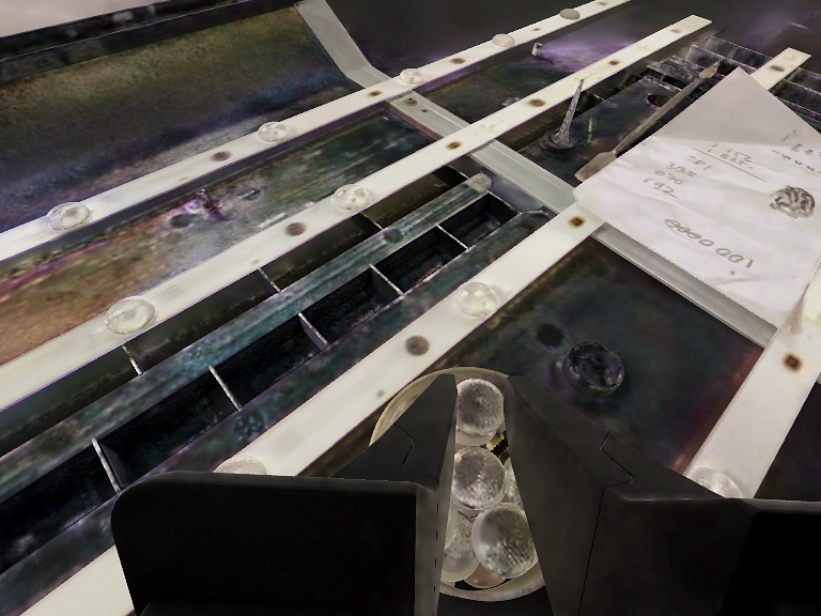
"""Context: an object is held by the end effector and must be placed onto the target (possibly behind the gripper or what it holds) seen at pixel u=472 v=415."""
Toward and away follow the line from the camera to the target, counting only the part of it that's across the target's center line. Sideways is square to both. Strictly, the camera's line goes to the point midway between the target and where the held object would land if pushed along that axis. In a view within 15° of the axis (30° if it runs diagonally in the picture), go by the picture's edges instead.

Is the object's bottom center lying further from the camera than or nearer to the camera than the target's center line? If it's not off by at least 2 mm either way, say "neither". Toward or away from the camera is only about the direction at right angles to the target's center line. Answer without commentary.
neither
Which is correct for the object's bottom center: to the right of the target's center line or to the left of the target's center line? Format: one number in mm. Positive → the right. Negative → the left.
0
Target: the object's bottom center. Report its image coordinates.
(476, 407)
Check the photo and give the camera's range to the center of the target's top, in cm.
12.4 cm
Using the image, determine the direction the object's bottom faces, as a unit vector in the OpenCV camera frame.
[0.01, 0.50, 0.86]
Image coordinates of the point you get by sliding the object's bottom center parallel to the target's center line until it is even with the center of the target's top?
(472, 415)
